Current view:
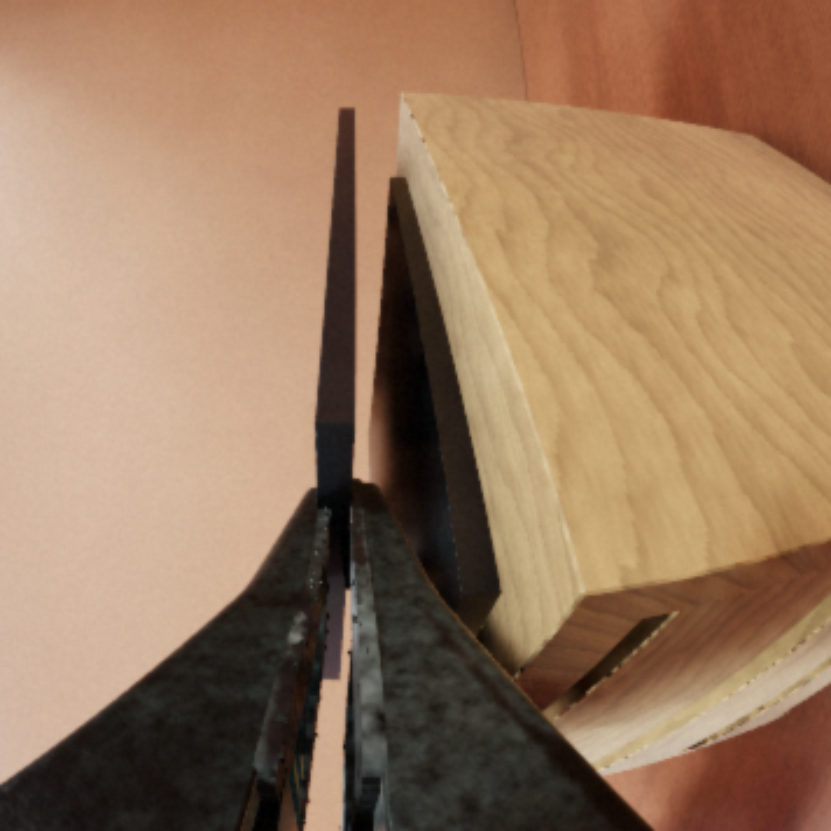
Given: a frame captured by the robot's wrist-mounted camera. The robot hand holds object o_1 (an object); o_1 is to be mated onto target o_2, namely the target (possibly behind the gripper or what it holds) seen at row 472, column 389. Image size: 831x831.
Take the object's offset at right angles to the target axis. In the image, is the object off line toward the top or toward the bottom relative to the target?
Toward the top
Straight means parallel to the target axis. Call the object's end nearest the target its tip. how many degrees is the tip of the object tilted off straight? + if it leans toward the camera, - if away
+2°
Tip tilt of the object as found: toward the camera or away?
As found, the tip is tilted 2° toward the camera.
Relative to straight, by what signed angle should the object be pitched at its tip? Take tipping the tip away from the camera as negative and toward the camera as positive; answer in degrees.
-2°
